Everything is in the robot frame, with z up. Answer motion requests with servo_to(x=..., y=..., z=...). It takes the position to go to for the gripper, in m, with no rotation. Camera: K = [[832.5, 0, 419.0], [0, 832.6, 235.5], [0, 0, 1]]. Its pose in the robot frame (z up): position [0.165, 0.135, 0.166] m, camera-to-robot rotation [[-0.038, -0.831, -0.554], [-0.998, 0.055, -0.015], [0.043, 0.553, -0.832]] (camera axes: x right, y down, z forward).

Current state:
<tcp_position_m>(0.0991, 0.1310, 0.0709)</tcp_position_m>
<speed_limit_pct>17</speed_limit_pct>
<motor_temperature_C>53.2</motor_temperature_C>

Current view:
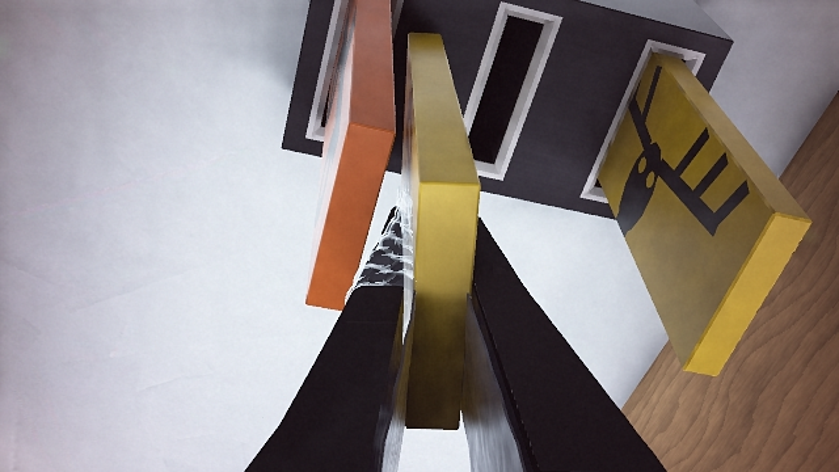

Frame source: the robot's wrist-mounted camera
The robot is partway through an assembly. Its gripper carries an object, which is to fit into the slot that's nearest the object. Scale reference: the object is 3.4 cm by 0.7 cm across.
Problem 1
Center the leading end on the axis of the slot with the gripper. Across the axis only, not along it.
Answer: servo_to(x=0.0992, y=0.1123, z=0.0709)
